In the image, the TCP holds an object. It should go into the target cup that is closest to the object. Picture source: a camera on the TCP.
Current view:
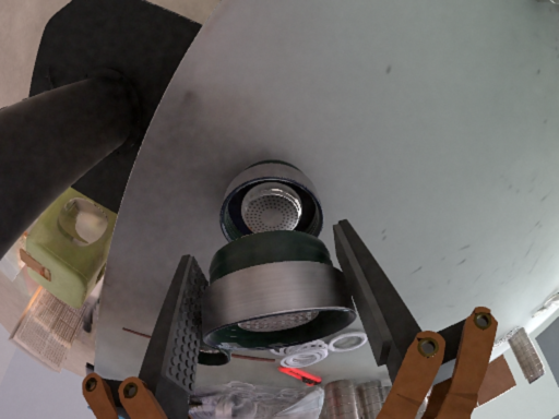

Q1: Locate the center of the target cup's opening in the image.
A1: (271, 223)
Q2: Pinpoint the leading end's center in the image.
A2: (269, 264)
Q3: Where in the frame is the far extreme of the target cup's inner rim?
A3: (271, 259)
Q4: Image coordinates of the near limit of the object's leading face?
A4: (272, 229)
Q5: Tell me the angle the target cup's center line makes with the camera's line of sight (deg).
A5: 37°
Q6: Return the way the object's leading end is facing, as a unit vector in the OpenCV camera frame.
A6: [-0.16, -0.75, 0.64]
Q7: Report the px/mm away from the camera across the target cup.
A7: 1.2
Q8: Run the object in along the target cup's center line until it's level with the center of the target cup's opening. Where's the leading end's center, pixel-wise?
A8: (270, 216)
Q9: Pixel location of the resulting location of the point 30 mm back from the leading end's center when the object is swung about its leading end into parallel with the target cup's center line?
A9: (269, 314)
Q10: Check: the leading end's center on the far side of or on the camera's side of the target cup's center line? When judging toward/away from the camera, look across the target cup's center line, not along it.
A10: Camera's side
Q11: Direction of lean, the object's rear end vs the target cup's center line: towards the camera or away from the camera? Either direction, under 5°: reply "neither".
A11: Away
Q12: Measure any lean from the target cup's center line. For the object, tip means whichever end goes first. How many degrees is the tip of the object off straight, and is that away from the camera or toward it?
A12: 15°, toward the camera
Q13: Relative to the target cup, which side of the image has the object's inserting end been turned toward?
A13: Left
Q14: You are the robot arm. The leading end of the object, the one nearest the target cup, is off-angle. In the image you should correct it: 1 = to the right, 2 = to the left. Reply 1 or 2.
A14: 1
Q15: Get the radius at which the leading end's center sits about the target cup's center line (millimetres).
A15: 6.0 mm
